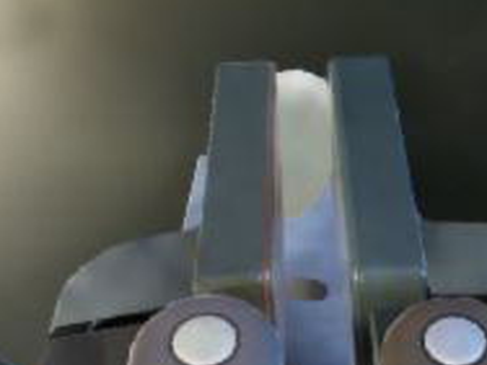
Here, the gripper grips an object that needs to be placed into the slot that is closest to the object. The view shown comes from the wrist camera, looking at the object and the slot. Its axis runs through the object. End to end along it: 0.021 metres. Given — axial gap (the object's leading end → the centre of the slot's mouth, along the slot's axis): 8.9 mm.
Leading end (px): [281, 218]
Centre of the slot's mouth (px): [272, 286]
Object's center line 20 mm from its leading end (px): [297, 76]
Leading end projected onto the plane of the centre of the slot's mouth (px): [273, 282]
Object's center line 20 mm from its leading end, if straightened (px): [297, 69]
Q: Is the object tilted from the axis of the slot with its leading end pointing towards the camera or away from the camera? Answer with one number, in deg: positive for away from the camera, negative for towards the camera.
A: 5
